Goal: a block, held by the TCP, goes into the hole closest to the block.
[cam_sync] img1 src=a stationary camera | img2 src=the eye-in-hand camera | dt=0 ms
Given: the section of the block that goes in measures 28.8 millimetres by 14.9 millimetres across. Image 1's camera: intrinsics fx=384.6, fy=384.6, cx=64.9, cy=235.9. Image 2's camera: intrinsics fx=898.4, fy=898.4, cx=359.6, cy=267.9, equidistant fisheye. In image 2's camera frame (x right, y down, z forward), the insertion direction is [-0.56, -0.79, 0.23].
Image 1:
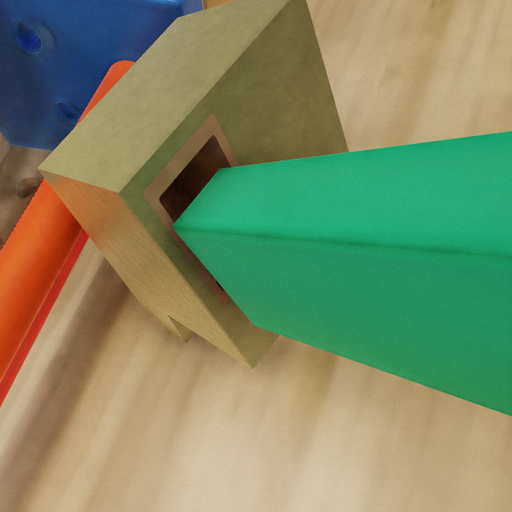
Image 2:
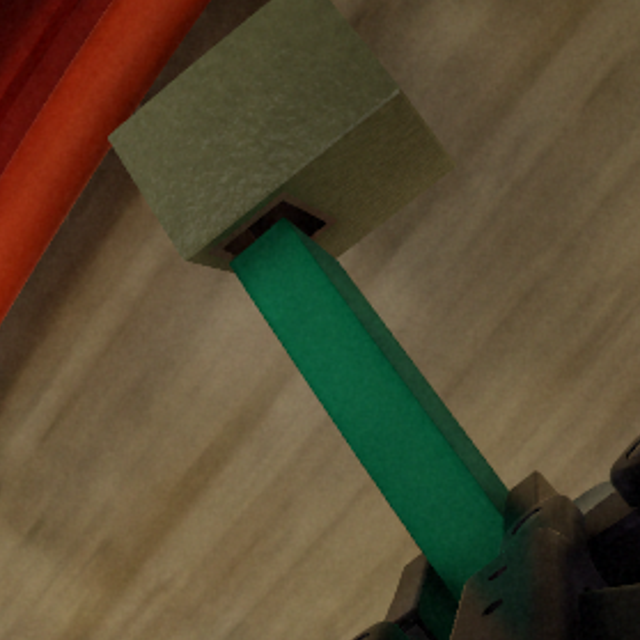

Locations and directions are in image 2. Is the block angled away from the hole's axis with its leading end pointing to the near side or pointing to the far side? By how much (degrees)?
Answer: 14° to the far side

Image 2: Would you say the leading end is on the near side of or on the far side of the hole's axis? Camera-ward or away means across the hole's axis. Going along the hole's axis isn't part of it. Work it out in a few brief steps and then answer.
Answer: Image 2: leading end at (285, 261), hole at (277, 235)
Image 1: leading end at (237, 250), hole at (218, 220)
Let g be the gap along the axis, d the offset away from image 2's camera, and s the offset to the right in image 2
s ≈ -1.6 mm
In image 2 it looks 5.6 mm out along the axis: 0.95 g + 0.31 d = 5.6
In image 1 it looks 4.5 mm across the axis (down is positive): 0.67 d - 0.74 s = 4.5
Solving: g = 4.3 mm, d = 4.9 mm
=> Far side

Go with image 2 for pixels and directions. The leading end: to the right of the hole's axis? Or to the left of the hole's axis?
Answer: Left

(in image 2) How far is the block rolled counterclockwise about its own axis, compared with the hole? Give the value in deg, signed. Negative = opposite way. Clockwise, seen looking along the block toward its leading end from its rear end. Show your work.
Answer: Across its leading end, its midline runs from (259, 283) to (312, 239)
Matched to the hole, that would run from (260, 284) to (311, 238)
So it's rolled about 2° clockwise
=> -2

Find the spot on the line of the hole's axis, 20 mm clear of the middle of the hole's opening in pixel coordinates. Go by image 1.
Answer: (324, 251)

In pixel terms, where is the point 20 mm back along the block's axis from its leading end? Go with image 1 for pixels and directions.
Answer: (345, 265)

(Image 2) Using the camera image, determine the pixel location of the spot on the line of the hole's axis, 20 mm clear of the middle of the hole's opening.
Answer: (330, 313)

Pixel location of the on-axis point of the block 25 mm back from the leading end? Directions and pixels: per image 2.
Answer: (348, 350)

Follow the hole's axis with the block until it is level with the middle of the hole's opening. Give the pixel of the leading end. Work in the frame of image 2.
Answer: (275, 245)

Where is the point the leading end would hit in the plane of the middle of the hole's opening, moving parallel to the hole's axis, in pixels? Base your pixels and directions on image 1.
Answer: (219, 243)

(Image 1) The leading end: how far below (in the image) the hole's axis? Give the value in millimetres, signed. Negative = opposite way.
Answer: 4.4
